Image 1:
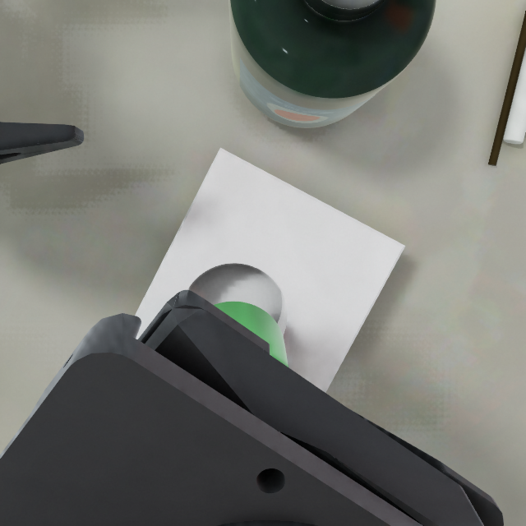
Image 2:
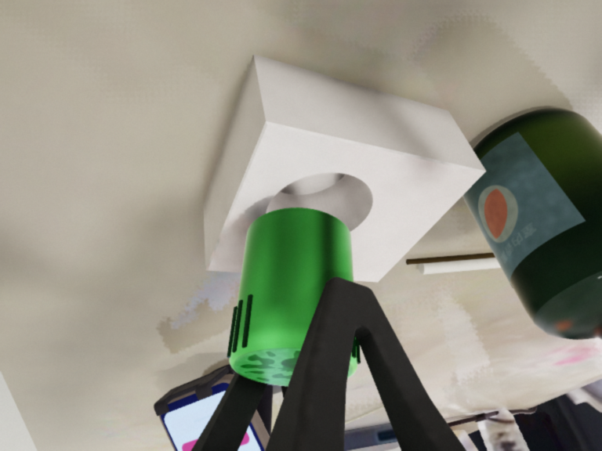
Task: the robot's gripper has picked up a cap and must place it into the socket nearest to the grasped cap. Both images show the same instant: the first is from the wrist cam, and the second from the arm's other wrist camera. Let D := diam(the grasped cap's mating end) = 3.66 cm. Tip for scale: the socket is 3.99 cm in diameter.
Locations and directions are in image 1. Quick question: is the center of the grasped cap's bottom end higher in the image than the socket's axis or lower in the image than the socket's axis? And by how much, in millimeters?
lower, 10 mm
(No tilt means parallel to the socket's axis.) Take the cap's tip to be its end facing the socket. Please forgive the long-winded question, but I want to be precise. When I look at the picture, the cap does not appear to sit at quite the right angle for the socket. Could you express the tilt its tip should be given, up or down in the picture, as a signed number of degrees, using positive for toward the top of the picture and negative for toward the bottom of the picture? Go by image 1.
-12°
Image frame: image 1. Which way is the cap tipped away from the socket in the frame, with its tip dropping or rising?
rising
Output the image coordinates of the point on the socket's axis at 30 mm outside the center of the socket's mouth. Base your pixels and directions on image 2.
(337, 282)
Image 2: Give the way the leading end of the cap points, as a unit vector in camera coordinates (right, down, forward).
[0.03, -0.80, 0.60]
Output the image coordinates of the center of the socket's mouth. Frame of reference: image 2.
(319, 211)
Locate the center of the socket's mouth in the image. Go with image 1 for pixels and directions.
(234, 316)
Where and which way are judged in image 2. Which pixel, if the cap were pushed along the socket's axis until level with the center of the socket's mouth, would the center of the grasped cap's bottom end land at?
(294, 216)
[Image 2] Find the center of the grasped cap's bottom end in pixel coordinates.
(299, 239)
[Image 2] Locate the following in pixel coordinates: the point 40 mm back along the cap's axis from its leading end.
(294, 351)
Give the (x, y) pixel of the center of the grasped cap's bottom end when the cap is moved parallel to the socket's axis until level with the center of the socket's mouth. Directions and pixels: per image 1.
(233, 341)
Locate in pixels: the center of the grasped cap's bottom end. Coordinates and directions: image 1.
(233, 348)
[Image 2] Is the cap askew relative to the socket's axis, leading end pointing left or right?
right
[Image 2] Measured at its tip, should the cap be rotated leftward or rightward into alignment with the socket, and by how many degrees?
Leftward, 12°
